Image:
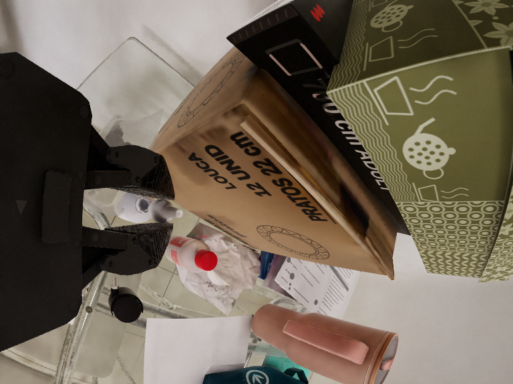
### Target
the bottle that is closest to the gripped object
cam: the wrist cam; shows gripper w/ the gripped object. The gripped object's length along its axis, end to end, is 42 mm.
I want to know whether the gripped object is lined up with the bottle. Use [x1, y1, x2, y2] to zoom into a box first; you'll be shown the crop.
[100, 180, 200, 280]
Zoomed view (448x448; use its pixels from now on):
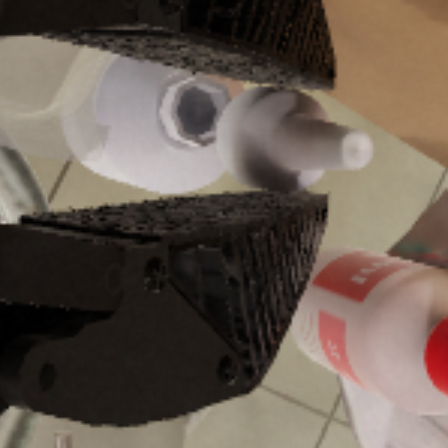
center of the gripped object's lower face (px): (261, 137)
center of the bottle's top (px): (202, 111)
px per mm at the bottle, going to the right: 4.5

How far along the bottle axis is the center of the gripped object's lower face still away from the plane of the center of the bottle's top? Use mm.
Hard to tell when looking along the axis: probably 20 to 44 mm. A side view would help.
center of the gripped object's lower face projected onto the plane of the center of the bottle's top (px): (227, 136)
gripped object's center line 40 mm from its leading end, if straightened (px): (333, 140)

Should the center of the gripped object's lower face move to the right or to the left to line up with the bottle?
left

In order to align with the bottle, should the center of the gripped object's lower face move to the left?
yes

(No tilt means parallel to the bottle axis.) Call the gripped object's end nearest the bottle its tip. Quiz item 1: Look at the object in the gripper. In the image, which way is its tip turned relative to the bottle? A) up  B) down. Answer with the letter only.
A

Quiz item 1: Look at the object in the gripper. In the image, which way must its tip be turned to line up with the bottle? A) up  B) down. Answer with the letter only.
B

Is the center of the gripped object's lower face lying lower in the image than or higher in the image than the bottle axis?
lower

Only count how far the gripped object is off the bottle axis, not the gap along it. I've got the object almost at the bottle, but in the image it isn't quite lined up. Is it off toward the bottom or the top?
bottom

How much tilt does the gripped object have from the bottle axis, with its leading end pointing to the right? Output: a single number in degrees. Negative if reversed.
-5

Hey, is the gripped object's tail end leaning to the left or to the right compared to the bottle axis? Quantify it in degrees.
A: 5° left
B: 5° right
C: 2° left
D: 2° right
B
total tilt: 5°
